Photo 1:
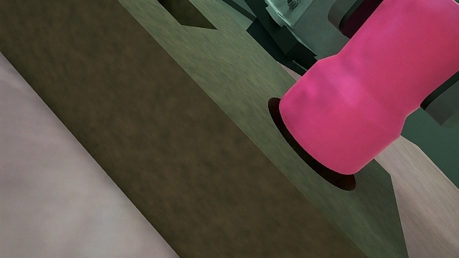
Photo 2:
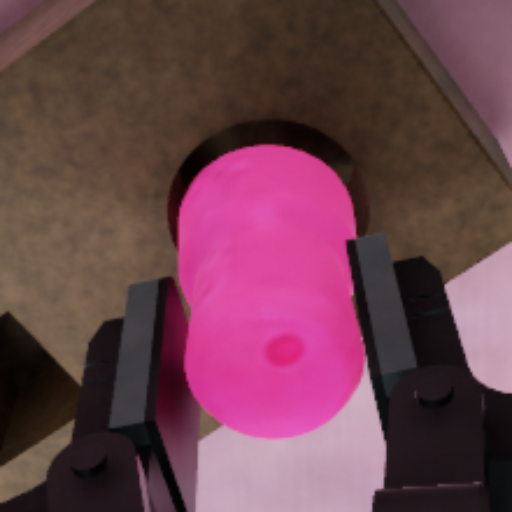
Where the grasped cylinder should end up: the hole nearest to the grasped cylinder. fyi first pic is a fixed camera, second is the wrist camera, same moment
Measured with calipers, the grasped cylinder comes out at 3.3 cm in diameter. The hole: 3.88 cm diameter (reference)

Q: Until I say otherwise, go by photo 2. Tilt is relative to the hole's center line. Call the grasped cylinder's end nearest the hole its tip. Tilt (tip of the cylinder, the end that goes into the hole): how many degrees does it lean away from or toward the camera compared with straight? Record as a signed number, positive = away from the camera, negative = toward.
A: -5°
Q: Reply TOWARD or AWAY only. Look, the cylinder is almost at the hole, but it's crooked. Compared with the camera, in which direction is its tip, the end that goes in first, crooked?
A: TOWARD
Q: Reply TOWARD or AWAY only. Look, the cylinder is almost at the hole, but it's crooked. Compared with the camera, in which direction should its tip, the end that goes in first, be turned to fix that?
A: AWAY
